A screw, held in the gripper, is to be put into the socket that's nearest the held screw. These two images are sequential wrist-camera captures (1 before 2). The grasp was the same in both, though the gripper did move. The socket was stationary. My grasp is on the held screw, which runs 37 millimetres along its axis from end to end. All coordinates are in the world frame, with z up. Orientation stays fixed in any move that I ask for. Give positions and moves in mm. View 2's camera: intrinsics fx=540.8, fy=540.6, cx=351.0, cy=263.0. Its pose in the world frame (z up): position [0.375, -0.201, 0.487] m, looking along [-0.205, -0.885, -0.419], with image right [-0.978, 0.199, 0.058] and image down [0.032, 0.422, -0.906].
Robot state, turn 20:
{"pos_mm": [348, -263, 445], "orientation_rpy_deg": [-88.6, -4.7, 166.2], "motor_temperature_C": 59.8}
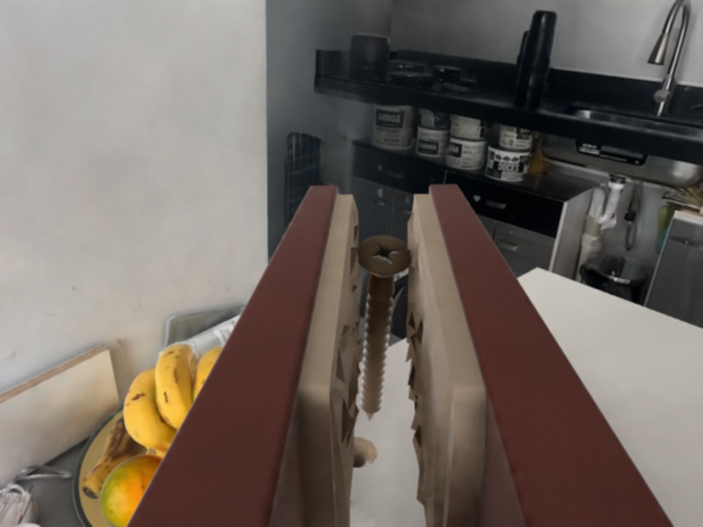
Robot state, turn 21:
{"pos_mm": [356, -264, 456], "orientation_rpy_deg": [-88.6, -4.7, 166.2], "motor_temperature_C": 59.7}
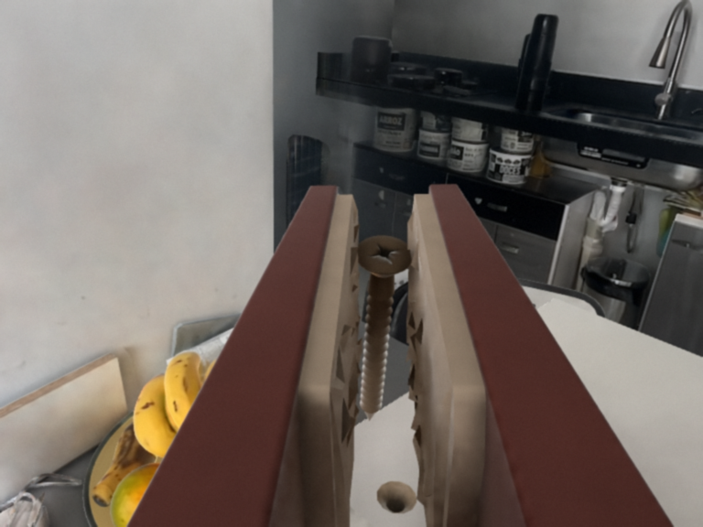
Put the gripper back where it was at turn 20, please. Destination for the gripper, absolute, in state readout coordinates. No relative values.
[348, -263, 445]

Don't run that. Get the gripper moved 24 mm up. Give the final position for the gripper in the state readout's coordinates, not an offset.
[356, -264, 480]
